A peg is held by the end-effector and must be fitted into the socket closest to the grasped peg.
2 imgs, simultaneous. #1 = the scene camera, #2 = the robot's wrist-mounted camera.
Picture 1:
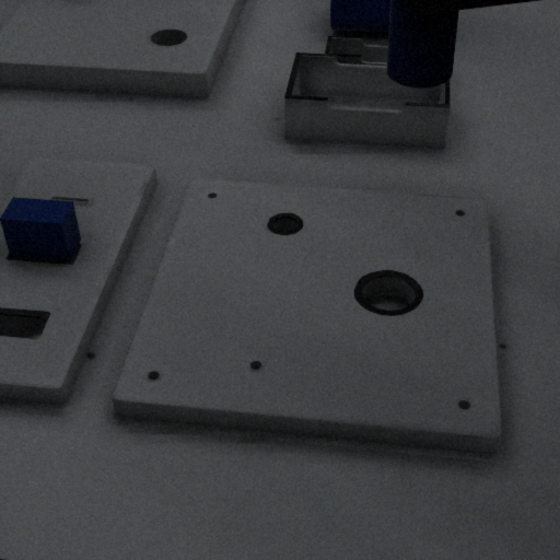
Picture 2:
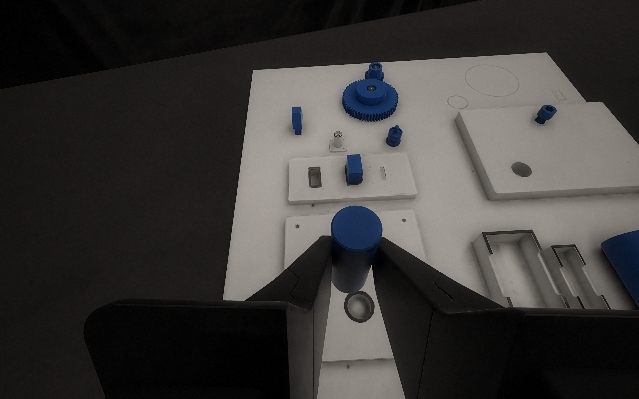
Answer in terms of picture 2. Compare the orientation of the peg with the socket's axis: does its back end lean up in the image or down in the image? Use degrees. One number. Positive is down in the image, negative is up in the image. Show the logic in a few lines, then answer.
Bottom at x=348, y=275
30 mm back along its center line: x=352, y=250
If it were straight, that would be at x=352, y=252
The difference has a component of 1.3 px up in the image
At about 2.55 px/mm, that's 1.3 / 2.55 = 0.5 mm
Its back end leans asin(0.5 / 30) = 1° that way, so its bottom points down in the image
Answer: -1

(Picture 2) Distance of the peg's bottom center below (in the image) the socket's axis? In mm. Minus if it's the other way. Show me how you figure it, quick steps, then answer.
Bottom at x=348, y=275, socket at x=359, y=306
Gap along the axis ≈ 85.0 mm
Pushed straight in, it lands at x=342, y=310
Its miss has a component of 4.6 px down in the image
Scale that way ≈ 1.47 px/mm
Offset = 4.6 / 1.47 = 3.1 mm
Answer: 3.1

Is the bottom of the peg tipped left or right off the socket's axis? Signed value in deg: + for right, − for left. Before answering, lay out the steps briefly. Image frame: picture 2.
Bottom at x=348, y=275
30 mm back along its center line: x=352, y=250
If it were straight, that would be at x=352, y=252
The difference has a component of 0.2 px right
At about 2.7 px/mm, that's 0.2 / 2.7 = 0.1 mm
Its back end leans asin(0.1 / 30) = 0° that way
Answer: 0

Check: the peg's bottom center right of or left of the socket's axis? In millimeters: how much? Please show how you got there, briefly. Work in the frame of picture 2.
Bottom at x=348, y=275, socket at x=359, y=306
Gap along the axis ≈ 85.0 mm
Pushed straight in, it lands at x=342, y=310
Its miss has a component of 16.9 px left
Scale that way ≈ 1.39 px/mm
Offset = 16.9 / 1.39 = 12.2 mm
Answer: 12.2 mm left
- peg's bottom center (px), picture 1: x=419, y=73
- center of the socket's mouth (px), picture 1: x=388, y=292
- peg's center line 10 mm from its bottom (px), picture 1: x=422, y=36
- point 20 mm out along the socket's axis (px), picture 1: x=393, y=244
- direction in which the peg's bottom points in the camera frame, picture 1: [0.03, 0.75, 0.66]
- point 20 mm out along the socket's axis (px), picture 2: x=361, y=299
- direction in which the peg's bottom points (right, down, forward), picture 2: [0.04, 0.54, 0.84]
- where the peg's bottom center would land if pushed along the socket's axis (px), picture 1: x=395, y=319
